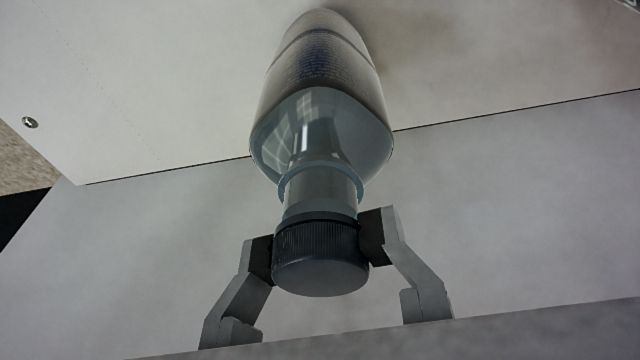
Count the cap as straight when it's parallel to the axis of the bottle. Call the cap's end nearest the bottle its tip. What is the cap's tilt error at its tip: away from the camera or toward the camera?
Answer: The tip is off by 4.3° toward the camera.

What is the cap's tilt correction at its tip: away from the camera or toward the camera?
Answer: The tip needs 4.3° away from the camera.

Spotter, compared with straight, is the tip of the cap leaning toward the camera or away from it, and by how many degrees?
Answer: Toward the camera, 4.3°

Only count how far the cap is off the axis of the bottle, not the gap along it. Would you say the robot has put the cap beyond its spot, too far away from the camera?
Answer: Yes

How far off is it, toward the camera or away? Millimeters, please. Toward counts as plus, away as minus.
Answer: -5 mm

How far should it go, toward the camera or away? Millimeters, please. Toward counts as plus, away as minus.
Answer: +5 mm
